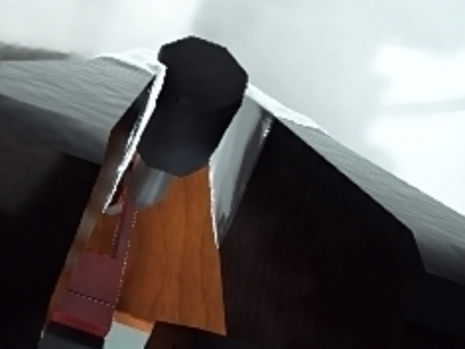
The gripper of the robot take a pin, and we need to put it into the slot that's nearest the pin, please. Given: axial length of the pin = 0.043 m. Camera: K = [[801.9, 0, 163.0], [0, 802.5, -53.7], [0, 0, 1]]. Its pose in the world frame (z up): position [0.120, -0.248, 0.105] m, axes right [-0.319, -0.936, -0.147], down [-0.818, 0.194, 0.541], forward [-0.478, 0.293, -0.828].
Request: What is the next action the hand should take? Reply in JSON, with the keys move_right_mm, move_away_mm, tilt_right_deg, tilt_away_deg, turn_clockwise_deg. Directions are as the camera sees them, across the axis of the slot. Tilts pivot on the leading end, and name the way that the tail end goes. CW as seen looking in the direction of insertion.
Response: {"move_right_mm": -7.1, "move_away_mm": 2.5, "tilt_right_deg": 0, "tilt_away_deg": 4, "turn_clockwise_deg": 0}

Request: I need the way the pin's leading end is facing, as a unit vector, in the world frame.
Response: [-0.80, 0.59, -0.07]

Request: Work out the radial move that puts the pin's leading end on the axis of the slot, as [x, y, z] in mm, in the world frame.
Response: [3.9, 5.3, -3.6]

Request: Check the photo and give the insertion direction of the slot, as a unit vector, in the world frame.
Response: [-0.80, 0.60, 0.00]

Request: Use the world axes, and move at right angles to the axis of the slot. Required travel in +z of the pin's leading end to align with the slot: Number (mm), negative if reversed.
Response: -3.6

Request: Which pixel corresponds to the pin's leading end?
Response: x=140, y=198

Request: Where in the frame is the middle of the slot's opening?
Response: x=102, y=200

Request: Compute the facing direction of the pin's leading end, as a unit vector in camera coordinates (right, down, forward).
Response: [-0.29, 0.73, 0.62]

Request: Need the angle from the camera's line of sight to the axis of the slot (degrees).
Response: 39°

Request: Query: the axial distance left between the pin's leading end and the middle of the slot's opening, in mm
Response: 9.1 mm

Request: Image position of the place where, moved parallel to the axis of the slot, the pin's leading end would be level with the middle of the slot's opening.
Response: x=127, y=223

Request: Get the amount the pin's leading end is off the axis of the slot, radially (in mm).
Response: 7.5 mm
